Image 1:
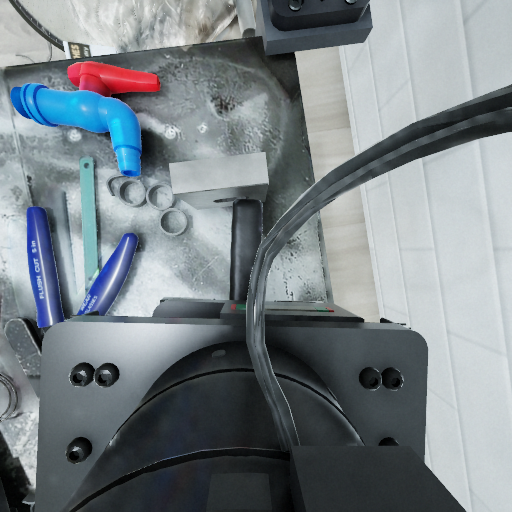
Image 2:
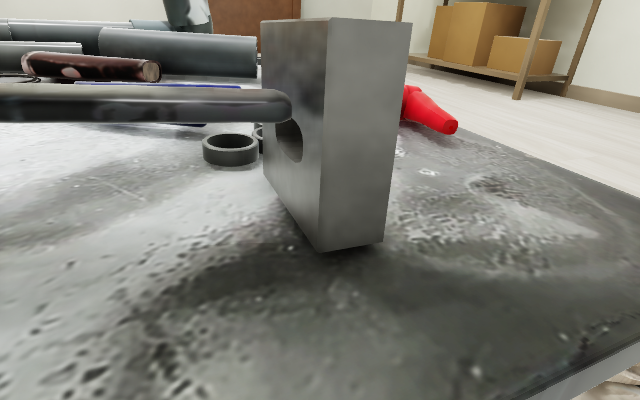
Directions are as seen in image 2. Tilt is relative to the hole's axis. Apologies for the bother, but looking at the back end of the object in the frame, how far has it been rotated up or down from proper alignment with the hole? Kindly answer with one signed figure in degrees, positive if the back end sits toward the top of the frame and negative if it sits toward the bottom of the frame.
+2°
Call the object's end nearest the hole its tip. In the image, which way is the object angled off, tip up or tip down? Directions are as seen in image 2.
Tip down
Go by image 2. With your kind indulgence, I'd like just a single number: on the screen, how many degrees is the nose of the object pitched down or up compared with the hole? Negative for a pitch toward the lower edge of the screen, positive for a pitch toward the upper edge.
-2°
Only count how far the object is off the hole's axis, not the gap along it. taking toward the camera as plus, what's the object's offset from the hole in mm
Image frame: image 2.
+14.1 mm
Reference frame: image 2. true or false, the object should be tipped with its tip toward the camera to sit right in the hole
false
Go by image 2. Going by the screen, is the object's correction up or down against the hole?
The correction is down on the screen.
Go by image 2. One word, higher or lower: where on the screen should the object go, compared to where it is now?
lower
